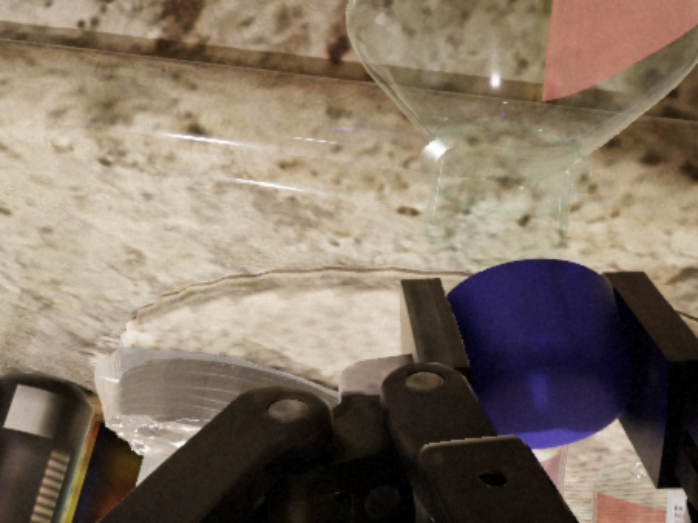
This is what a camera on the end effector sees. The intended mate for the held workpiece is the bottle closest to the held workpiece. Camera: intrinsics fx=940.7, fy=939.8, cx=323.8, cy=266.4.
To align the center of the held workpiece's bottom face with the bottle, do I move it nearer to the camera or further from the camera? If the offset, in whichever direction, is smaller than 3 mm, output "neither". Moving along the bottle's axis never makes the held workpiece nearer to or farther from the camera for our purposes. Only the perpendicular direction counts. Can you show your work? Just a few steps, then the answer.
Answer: Leading end at (523, 314), bottle at (494, 240)
Gap along the axis ≈ 12.7 mm
Pushed straight on, it lands at (531, 250)
Its miss has a component of 6.0 px further from the camera
Scale that way ≈ 2.48 px/mm
Offset = 6.0 / 2.48 = 2.4 mm
So: neither

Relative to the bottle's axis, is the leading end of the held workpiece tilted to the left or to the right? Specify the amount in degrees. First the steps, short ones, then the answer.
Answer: Leading end at (523, 314)
20 mm back along its center line: (543, 412)
If it were straight, that would be at (511, 424)
The difference has a component of 29.0 px to the right
At about 6.24 px/mm, that's 29.0 / 6.24 = 4.6 mm
Its back end leans asin(4.6 / 20) = 13° that way, so its leading end points to the left
So: Left, 13 deg

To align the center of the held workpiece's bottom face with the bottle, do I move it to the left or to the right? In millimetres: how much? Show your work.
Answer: Leading end at (523, 314), bottle at (494, 240)
Gap along the axis ≈ 12.7 mm
Pushed straight on, it lands at (531, 250)
Its miss has a component of 37.9 px to the right
Scale that way ≈ 5.65 px/mm
Offset = 37.9 / 5.65 = 6.7 mm
So: Left, 6.7 mm

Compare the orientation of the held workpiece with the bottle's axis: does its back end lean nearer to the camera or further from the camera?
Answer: Nearer
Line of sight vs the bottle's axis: 63 deg
